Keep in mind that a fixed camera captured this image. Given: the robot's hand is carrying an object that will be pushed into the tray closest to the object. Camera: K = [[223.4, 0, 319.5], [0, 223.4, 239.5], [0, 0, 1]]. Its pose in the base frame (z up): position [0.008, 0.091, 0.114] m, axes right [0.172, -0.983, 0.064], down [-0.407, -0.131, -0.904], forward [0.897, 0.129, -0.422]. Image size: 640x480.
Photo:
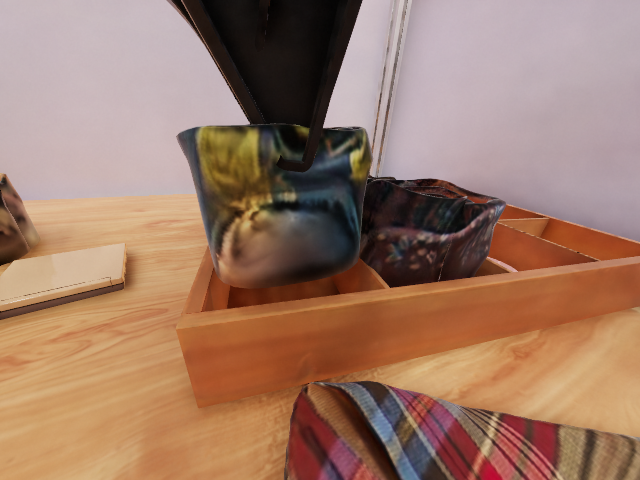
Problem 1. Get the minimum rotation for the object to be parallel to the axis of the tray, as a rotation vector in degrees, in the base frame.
[4, 2, 0]
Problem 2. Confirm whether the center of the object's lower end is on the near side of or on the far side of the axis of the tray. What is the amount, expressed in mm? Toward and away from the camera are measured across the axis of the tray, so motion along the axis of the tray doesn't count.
5.6 mm to the far side
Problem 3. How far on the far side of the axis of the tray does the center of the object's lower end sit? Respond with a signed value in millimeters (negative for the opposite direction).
5.6
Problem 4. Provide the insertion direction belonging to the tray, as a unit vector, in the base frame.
[0.00, 0.00, -1.00]
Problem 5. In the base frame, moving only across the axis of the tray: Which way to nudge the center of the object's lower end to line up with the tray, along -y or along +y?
-y
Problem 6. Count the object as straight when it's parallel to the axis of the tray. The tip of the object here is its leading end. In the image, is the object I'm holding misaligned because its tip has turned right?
Yes
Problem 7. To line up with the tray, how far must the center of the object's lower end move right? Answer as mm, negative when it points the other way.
2.0
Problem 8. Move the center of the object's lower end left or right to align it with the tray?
Right
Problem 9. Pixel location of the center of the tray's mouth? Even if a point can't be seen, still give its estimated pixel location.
(290, 255)
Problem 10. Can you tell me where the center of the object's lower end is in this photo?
(287, 244)
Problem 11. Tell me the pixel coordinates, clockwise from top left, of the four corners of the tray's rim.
(223, 231), (334, 227), (387, 289), (200, 313)
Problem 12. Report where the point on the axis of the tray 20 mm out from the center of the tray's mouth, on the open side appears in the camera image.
(290, 223)
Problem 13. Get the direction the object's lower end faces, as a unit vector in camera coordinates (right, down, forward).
[0.01, 0.90, 0.44]
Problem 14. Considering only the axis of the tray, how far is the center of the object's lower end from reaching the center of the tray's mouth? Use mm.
4.4 mm
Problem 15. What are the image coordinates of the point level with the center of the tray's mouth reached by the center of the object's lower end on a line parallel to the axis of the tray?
(287, 251)
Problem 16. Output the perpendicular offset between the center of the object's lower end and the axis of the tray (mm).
5.9
